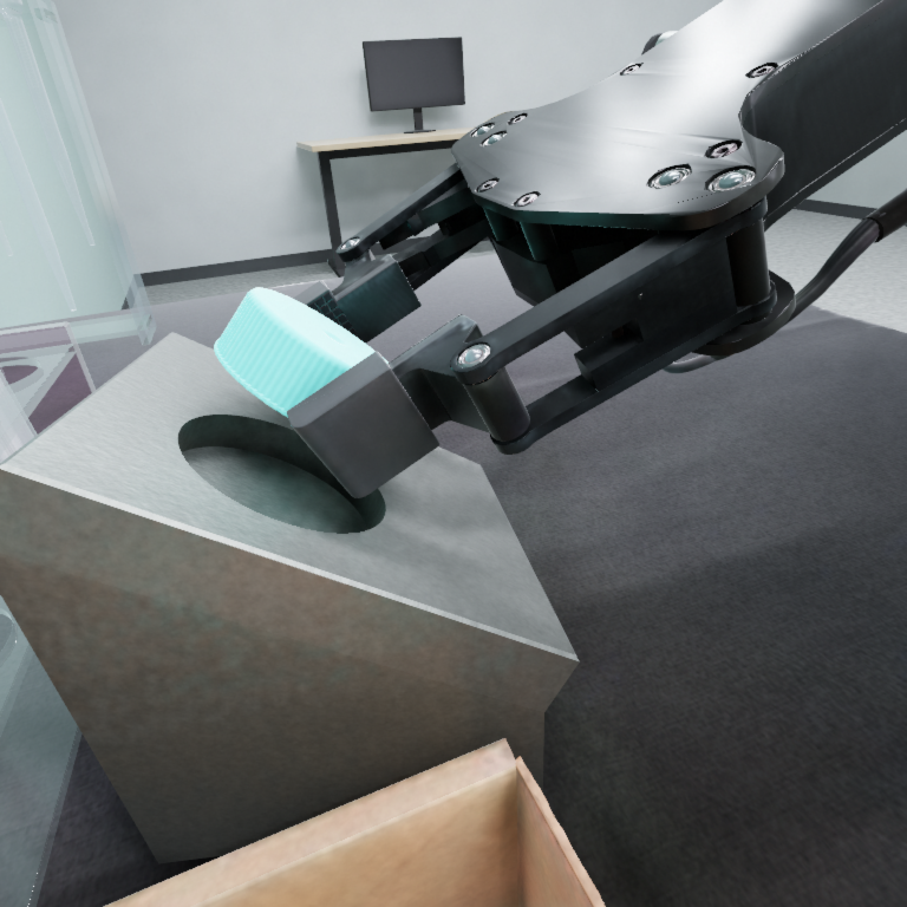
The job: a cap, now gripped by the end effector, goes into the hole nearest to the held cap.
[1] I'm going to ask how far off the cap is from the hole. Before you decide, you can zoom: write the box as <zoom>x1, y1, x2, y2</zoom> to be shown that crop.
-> <zoom>90, 240, 470, 620</zoom>
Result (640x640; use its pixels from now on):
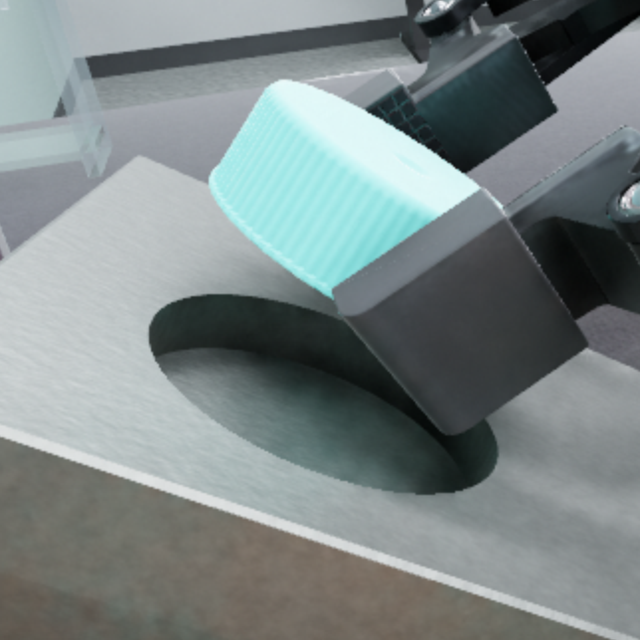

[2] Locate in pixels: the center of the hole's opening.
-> (335, 385)

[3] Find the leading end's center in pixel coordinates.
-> (354, 256)

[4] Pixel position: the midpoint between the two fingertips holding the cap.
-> (375, 257)

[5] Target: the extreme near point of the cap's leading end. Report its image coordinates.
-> (332, 299)

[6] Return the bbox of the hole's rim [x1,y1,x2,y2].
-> [148, 294, 497, 493]

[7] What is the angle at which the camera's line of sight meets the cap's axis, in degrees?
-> 74°

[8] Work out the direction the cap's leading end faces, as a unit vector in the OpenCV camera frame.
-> [-0.57, 0.79, 0.22]

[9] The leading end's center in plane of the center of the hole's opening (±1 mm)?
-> No

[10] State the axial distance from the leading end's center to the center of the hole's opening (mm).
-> 12.2 mm

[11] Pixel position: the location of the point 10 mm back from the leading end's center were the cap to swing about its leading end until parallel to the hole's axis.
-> (389, 179)

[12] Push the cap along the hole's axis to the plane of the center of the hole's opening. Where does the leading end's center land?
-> (313, 346)

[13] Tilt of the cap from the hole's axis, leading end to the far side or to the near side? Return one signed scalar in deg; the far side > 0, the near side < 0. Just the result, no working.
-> -1

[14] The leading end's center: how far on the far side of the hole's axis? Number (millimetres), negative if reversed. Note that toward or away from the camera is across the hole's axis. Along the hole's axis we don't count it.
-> 8.1

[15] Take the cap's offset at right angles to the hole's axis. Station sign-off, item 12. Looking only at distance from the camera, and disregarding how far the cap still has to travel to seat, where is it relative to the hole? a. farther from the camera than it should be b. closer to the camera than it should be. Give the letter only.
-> a

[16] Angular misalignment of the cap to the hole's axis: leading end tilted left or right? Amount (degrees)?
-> Left, 7°

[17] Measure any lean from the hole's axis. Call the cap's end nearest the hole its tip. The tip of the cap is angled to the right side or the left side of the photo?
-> It is angled to the left side.

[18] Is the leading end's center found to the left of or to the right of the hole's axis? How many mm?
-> Left, 4.0 mm

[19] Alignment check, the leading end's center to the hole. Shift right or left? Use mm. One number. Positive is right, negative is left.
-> 4.0
